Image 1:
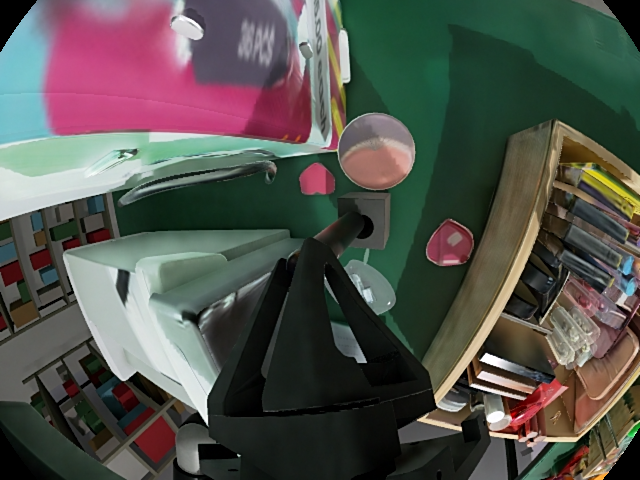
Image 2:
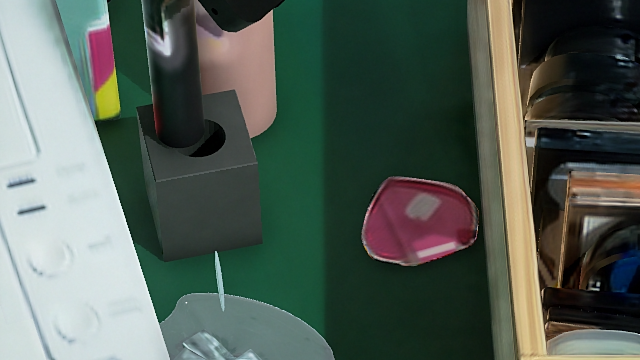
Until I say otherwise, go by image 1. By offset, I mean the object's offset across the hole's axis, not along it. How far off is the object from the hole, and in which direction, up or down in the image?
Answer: 3.5 mm up
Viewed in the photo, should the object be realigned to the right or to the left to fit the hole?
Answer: Right
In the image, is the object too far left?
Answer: Yes
